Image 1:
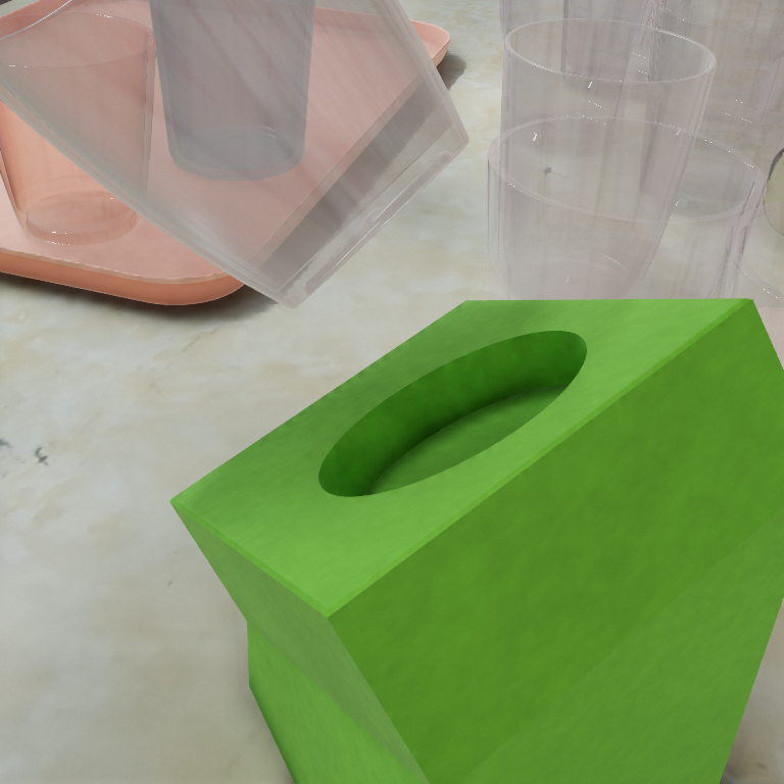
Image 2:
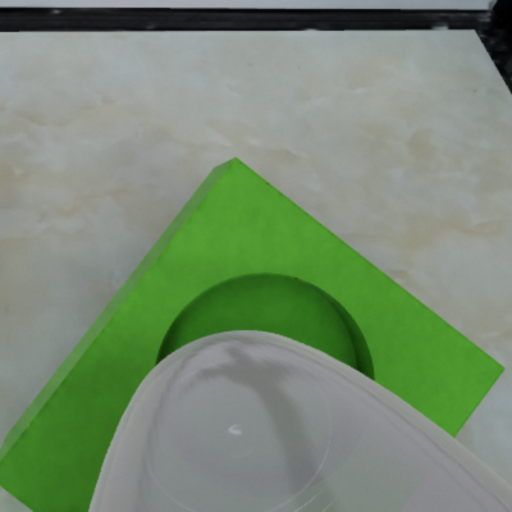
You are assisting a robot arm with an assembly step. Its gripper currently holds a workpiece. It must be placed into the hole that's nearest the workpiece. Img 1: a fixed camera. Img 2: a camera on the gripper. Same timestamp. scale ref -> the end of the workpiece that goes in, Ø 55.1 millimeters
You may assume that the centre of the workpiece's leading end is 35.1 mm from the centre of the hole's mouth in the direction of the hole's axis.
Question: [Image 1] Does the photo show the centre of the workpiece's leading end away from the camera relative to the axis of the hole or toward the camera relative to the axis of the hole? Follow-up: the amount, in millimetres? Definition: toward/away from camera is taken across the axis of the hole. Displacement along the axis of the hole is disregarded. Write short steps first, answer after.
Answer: Image 1: leading end at (381, 226), hole at (449, 408)
Image 2: leading end at (236, 434), hole at (264, 384)
Let g be the gap along the axis, d the offset away from image 1's camera, and s the offset to the right in image 1
s ≈ 5.2 mm
In image 1 it looks 37.5 mm out along the axis: 0.95 g + 0.31 d = 37.5
In image 2 it looks 11.4 mm across the axis (down is positive): 0.96 d - 0.27 s = 11.4
Solving: g = 35.1 mm, d = 13.3 mm
Answer: 13.3 mm away
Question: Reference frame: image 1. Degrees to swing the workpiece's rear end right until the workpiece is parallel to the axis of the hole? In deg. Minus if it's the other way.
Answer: 15
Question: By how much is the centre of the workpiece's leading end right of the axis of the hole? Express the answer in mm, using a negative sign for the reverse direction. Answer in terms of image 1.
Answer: 5.2
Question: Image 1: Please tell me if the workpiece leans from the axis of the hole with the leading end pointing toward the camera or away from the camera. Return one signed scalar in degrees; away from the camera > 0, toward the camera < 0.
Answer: -8
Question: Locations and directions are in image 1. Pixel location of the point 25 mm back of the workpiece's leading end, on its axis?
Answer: (291, 131)
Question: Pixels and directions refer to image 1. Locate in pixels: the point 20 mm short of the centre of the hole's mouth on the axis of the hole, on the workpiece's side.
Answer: (400, 319)
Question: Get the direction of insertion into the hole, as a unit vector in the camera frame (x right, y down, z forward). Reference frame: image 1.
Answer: [0.47, 0.84, 0.27]
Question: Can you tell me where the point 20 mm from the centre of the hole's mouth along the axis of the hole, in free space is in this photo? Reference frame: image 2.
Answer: (285, 404)
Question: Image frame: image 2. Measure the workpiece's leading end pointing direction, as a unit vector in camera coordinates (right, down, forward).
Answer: [-0.05, -0.26, 0.96]
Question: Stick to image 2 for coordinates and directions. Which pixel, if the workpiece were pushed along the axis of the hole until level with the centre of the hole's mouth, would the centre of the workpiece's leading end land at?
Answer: (210, 394)
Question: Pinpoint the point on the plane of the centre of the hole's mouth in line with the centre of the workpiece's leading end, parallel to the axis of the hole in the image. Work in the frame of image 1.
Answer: (462, 378)
